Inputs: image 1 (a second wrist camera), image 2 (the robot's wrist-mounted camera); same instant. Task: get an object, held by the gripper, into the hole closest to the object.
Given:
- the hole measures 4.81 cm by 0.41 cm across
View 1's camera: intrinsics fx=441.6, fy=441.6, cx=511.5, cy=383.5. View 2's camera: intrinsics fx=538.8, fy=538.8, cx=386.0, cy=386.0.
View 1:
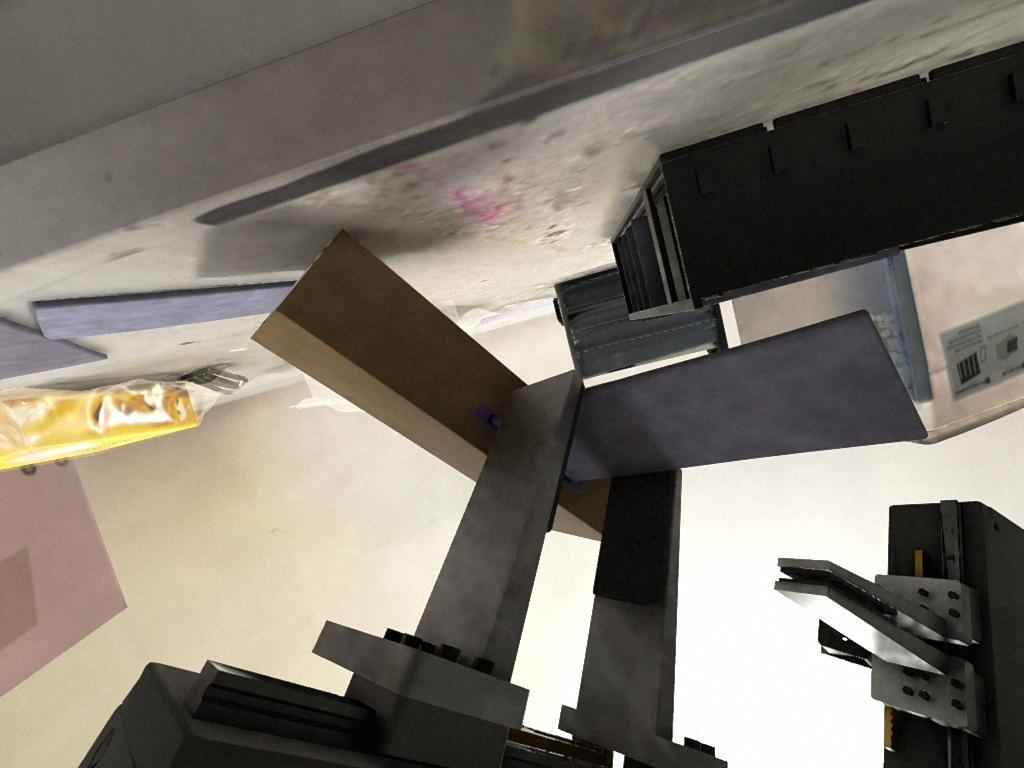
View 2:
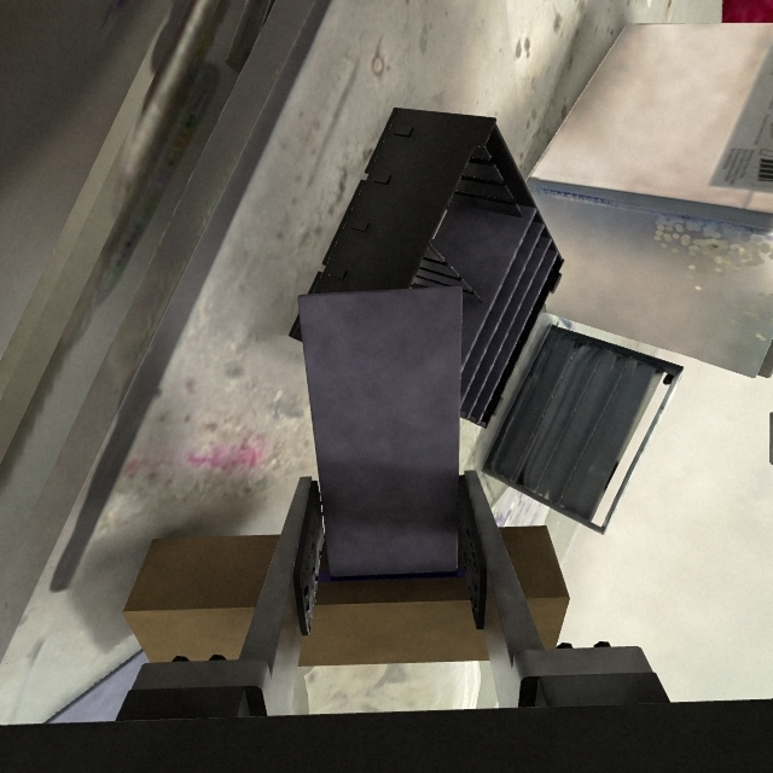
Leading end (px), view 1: (535, 450)
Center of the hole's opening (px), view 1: (533, 450)
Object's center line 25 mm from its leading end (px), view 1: (588, 440)
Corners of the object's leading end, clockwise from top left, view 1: (492, 415), (574, 475), (572, 481), (490, 422)
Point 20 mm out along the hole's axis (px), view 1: (572, 452)
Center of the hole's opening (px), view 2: (393, 573)
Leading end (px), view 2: (393, 572)
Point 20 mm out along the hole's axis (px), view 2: (392, 539)
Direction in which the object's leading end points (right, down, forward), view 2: [0.04, 0.90, 0.43]
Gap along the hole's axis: 0.8 mm
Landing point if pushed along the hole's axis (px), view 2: (393, 573)
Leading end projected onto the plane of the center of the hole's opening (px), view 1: (533, 450)
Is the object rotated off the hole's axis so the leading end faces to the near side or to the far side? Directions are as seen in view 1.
Near side
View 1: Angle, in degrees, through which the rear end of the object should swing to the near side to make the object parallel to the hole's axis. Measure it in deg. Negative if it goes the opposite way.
4
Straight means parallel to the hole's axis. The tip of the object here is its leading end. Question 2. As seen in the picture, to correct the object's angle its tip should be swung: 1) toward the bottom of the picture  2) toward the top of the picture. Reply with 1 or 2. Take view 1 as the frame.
2
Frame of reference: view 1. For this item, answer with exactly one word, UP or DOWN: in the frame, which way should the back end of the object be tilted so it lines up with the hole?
DOWN
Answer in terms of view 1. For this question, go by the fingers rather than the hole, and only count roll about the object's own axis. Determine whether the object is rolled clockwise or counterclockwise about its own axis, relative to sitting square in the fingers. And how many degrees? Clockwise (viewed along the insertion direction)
1° counterclockwise
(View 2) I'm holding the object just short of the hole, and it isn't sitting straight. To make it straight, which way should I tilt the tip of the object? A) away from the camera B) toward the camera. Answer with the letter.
A
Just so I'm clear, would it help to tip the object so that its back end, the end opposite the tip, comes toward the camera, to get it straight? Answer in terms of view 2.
Yes
